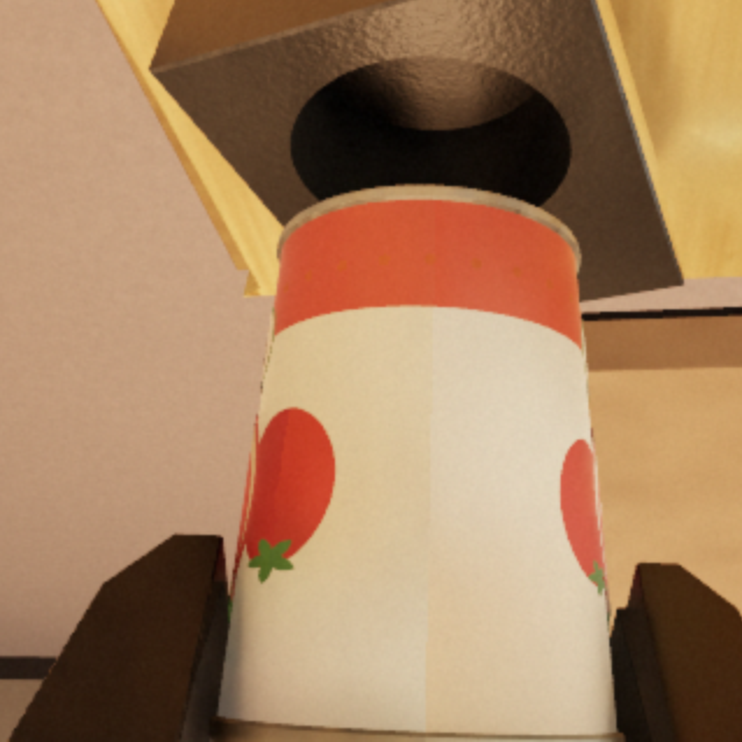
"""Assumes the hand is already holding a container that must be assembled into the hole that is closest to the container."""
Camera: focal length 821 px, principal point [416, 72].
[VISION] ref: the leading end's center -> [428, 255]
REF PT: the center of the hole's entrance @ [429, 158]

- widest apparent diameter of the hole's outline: 281 px
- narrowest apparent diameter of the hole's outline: 180 px
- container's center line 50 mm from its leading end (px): [417, 653]
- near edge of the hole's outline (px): [432, 56]
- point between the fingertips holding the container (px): [418, 613]
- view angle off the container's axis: 66 degrees
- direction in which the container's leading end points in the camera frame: [0.03, -0.80, 0.59]
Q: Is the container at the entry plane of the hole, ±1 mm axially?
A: no
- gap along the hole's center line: 19.4 mm
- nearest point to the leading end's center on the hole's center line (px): [426, 256]
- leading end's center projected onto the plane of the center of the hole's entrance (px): [430, 157]
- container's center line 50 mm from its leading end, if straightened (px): [416, 645]
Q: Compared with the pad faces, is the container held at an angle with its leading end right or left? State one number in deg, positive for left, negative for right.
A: 0
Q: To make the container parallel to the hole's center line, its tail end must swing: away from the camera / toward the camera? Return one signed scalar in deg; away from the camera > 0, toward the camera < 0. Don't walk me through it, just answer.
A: -9
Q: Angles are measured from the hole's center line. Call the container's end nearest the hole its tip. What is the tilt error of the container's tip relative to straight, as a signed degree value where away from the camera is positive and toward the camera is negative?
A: -9°
